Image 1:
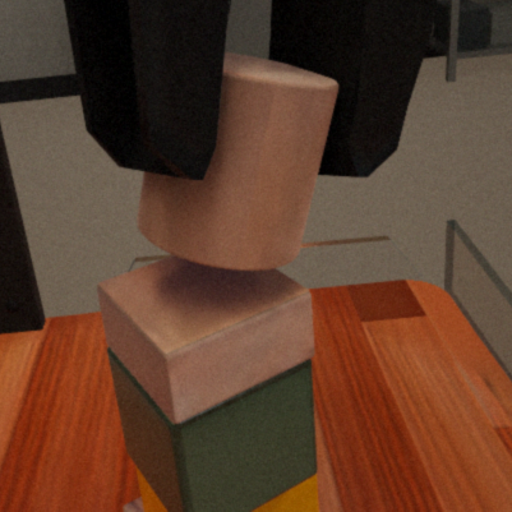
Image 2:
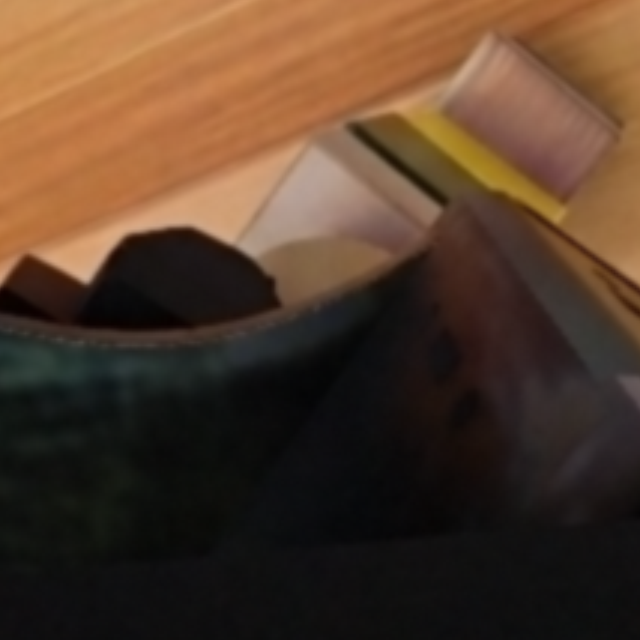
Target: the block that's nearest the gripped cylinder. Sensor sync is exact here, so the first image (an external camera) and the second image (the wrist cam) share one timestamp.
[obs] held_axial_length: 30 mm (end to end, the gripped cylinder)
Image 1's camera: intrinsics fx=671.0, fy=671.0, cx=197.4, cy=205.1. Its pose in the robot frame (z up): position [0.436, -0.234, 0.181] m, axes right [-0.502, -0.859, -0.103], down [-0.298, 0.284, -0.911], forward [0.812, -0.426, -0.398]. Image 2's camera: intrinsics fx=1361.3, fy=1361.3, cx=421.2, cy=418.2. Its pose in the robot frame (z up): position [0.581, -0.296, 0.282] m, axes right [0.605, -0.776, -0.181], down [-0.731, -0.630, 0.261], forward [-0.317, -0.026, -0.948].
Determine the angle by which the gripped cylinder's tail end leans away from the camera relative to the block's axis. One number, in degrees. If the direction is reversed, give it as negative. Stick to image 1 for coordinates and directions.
3.8
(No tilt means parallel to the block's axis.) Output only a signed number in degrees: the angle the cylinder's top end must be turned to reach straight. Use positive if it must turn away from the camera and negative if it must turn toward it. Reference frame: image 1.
-3.8
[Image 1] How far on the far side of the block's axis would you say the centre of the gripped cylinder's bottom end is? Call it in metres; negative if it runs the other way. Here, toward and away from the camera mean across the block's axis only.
-0.0004
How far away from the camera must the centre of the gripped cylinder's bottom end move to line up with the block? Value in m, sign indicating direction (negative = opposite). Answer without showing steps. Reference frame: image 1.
0.0004
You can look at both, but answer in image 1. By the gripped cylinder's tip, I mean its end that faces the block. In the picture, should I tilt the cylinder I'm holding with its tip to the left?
No
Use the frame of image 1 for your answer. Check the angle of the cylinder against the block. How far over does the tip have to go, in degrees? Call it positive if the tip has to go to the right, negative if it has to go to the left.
+15.9°
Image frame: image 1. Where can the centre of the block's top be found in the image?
(198, 285)
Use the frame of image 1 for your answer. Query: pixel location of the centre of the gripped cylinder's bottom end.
(217, 235)
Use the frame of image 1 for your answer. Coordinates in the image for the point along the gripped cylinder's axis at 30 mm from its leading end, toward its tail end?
(251, 65)
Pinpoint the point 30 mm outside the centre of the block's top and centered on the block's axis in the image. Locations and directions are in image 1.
(180, 128)
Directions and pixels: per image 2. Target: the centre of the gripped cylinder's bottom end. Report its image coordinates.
(329, 350)
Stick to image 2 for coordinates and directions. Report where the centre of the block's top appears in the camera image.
(337, 300)
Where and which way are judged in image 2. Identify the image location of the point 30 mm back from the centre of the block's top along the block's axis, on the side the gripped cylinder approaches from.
(268, 351)
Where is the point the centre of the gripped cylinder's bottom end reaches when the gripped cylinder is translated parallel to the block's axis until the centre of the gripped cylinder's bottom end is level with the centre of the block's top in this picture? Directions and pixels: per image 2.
(348, 333)
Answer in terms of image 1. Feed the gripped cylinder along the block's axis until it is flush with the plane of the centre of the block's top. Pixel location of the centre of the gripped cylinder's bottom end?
(222, 284)
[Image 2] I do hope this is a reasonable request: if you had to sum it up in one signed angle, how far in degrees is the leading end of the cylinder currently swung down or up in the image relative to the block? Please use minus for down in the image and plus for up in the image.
+12.9°
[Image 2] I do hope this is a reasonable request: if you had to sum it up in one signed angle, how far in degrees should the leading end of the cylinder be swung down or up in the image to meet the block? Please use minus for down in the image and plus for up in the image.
-12.9°
